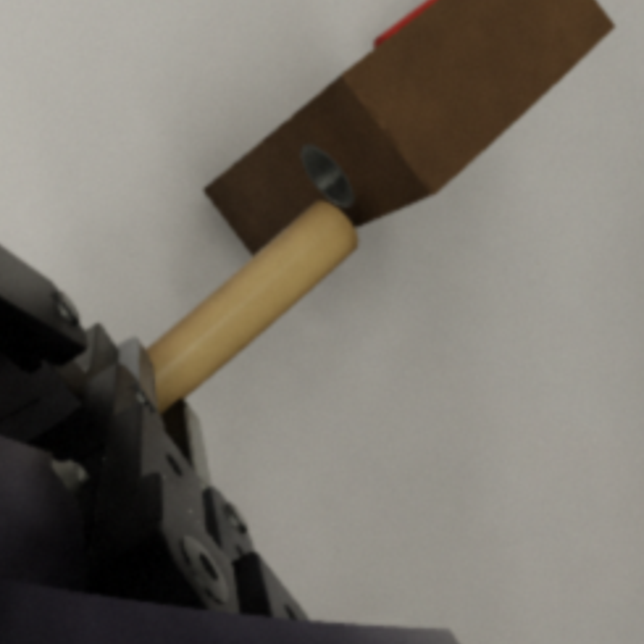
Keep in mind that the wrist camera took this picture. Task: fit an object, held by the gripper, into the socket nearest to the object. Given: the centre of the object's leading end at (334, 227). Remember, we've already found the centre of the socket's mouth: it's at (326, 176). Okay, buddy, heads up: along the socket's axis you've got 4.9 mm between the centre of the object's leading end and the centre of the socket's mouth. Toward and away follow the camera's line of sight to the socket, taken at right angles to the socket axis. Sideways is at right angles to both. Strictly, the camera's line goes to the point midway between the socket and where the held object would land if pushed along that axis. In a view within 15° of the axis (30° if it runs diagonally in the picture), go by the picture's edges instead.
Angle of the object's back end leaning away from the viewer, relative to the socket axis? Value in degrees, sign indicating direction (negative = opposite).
-7

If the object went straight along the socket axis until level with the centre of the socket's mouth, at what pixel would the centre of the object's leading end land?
(351, 213)

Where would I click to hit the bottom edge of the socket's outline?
(347, 202)

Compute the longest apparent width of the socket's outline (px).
66

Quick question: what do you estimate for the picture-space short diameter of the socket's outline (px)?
27

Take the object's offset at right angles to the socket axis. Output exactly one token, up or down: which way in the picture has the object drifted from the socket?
down

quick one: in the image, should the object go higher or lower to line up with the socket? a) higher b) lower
a

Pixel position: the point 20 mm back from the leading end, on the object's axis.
(267, 286)
